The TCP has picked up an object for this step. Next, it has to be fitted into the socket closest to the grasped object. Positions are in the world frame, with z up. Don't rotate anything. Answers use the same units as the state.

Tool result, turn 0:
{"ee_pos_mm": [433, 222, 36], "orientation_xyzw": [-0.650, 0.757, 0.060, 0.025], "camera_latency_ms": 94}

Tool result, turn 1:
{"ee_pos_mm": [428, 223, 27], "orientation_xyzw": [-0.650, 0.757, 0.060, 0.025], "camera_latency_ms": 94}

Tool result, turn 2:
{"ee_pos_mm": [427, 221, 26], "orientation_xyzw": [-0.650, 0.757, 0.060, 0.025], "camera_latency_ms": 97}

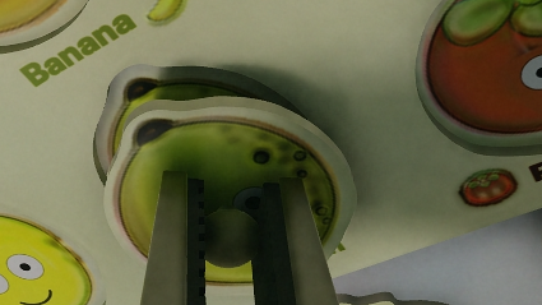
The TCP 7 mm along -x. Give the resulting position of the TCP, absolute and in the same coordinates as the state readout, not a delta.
[420, 221, 26]
